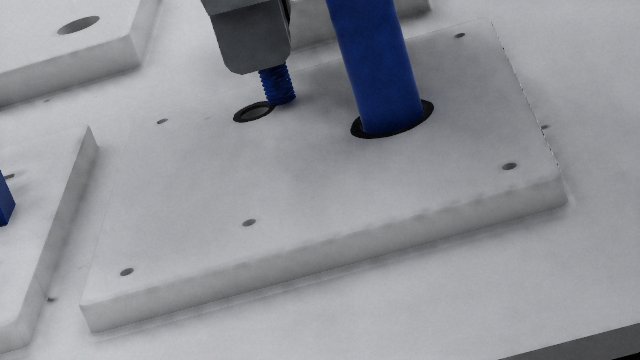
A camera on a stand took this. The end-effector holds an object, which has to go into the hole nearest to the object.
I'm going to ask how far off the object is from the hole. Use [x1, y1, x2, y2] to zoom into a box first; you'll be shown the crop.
[220, 40, 360, 180]
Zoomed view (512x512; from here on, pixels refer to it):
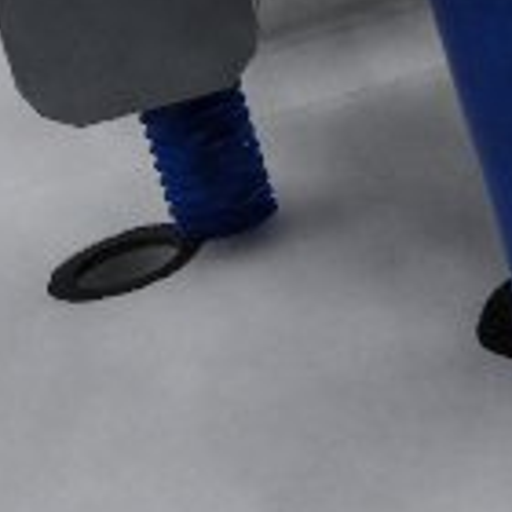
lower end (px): [226, 219]
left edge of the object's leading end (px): [174, 236]
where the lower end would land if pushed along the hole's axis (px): [230, 231]
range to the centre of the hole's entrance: 35.8 cm
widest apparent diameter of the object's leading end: 107 px
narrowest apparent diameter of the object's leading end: 35 px
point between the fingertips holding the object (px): [162, 38]
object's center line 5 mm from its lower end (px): [207, 160]
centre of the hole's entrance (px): [125, 261]
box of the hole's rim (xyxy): [71, 235, 180, 288]
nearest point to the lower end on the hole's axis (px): [121, 249]
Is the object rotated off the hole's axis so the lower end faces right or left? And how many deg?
left, 1°
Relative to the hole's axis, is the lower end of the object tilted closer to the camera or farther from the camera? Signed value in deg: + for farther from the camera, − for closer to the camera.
-1
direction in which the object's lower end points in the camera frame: [0.28, 0.88, 0.39]
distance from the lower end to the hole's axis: 8.5 mm
